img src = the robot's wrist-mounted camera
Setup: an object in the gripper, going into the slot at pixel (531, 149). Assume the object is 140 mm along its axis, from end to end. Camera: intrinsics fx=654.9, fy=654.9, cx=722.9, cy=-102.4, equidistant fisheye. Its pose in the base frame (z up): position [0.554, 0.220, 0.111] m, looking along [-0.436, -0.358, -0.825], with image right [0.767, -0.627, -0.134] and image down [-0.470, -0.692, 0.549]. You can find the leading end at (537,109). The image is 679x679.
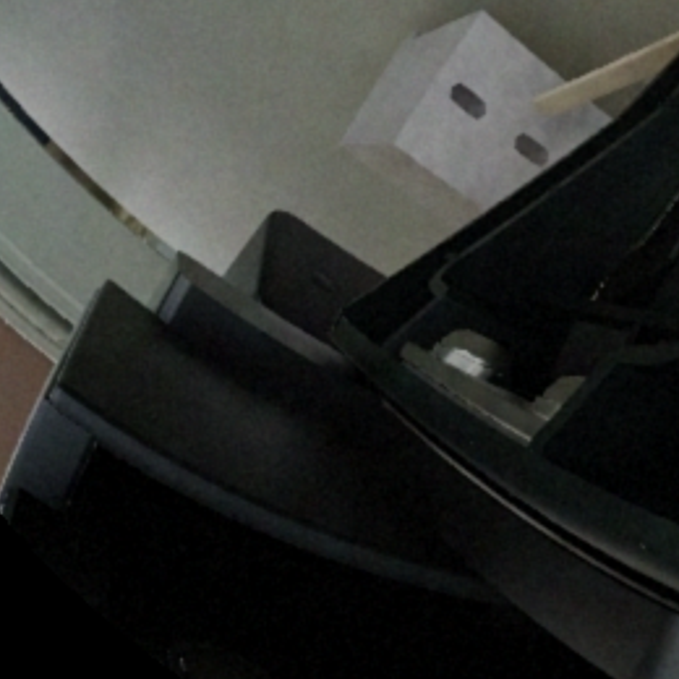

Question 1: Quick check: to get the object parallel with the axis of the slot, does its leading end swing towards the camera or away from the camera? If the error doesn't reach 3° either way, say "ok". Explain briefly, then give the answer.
Leading end at (537,109)
30 mm back along its center line: (636,66)
If it were straight, that would be at (623,97)
The difference has a component of 19.7 px away from the camera
At about 4.5 px/mm, that's 19.7 / 4.5 = 4.4 mm
Its rear end leans asin(4.4 / 30) = 8° that way, so its leading end points towards the camera
Final answer: Away
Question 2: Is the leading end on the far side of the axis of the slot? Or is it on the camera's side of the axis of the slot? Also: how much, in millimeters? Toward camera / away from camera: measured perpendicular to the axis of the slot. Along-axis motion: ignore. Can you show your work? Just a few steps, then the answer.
Leading end at (537,109), slot at (531,149)
Gap along the axis ≈ 4.2 mm
Pushed straight in, it lands at (527,110)
Its miss has a component of 0.2 px away from the camera
Scale that way ≈ 4.08 px/mm
Offset = 0.2 / 4.08 = 0.0 mm
Final answer: 0.0 mm
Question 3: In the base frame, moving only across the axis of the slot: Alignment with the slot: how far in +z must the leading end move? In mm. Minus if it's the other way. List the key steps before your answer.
Move down in the image ≈ 8.4 mm, along [-0.20, -0.63, 0.75]
Move away from the camera ≈ -0.1 mm, along [0.16, -0.78, -0.61]
z: 8.4 × 0.75 + -0.1 × -0.61 = 6.4 mm
Final answer: 6.4
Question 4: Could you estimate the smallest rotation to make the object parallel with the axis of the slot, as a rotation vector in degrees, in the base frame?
[0, -13, 0]
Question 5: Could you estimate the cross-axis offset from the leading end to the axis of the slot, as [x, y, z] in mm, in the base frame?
[-1.7, -5.2, 6.4]
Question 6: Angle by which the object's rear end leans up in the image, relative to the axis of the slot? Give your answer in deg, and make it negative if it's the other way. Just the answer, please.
10
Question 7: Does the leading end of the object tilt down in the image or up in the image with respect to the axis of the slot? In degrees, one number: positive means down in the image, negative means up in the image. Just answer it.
10
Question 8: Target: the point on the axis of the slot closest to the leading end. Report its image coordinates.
(541,149)
